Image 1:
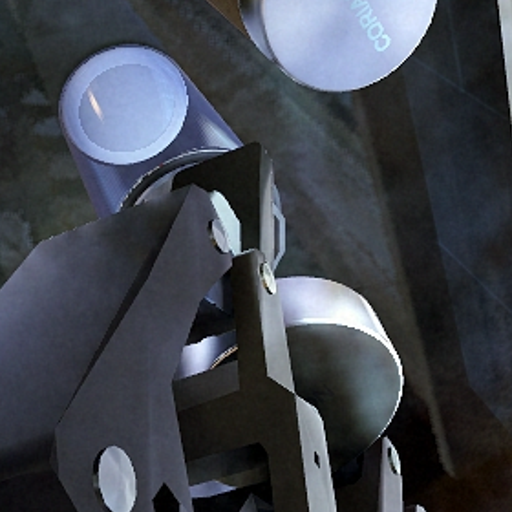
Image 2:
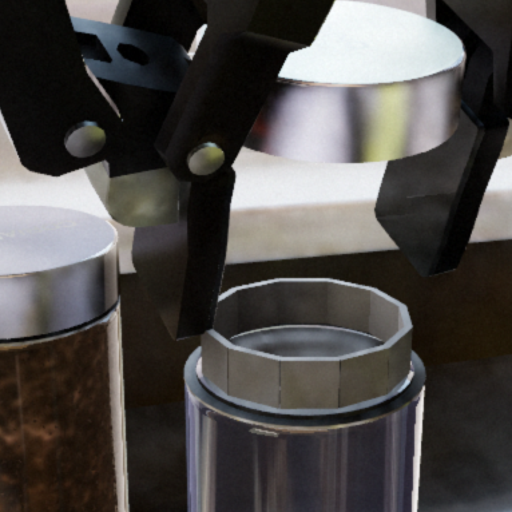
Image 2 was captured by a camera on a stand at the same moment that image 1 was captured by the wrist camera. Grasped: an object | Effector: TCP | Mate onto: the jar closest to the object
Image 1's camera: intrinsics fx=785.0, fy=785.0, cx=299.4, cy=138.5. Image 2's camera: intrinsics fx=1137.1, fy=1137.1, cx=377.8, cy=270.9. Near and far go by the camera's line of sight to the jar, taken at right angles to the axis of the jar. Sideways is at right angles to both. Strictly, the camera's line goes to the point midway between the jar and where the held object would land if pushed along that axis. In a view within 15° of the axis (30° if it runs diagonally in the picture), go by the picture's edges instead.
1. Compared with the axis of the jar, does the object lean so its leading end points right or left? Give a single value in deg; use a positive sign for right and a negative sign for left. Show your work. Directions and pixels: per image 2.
Leading end at [328, 109]
10 mm back along its center line: [331, 51]
If it were straight, that would be at [330, 49]
The difference has a component of 1.5 px right
At about 6.16 px/mm, that's 1.5 / 6.16 = 0.2 mm
Its back end leans asin(0.2 / 10) = 1° that way, so its leading end points left
So: -1
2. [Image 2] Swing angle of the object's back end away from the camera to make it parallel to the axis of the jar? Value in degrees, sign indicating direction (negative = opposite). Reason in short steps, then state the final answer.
If it were straight, the object would be seen about 77° from end-on
It's seen about 68° from end-on
Its back end leans 77 - 68 = 9° closer to the camera, so its leading end points farther from the camera
So: 9
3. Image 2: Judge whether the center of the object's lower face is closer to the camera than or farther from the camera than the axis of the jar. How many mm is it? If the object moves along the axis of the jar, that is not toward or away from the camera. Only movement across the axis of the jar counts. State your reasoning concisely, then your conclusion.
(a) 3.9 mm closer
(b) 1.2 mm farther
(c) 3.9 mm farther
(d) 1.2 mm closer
Image 2: leading end at [328, 109], jar at [306, 315]
Image 1: leading end at [279, 363], jar at [213, 252]
Let g be the gap along the axis, d the offset away from image 2's camera, and s the offset to the right in image 2
s ≈ 2.9 mm
In image 2 it looks 34.3 mm out along the axis: 0.92 g + 0.39 d = 34.3
In image 1 it looks -0.1 mm across the axis (right is positive): 0.91 d - 0.42 s = -0.1
Solving: g = 36.8 mm, d = 1.2 mm
So: b
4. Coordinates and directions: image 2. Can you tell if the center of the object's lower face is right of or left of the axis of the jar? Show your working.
Leading end at [328, 109], jar at [306, 315]
Gap along the axis ≈ 36.8 mm
Pushed straight on, it lands at [323, 313]
Its miss has a component of 16.4 px right
Scale that way ≈ 5.65 px/mm
Offset = 16.4 / 5.65 = 2.9 mm
So: Right
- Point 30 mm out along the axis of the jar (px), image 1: [261, 332]
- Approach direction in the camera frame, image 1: [-0.41, -0.43, 0.80]
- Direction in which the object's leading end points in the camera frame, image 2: [-0.07, 0.87, 0.49]
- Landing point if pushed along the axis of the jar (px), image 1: [218, 261]
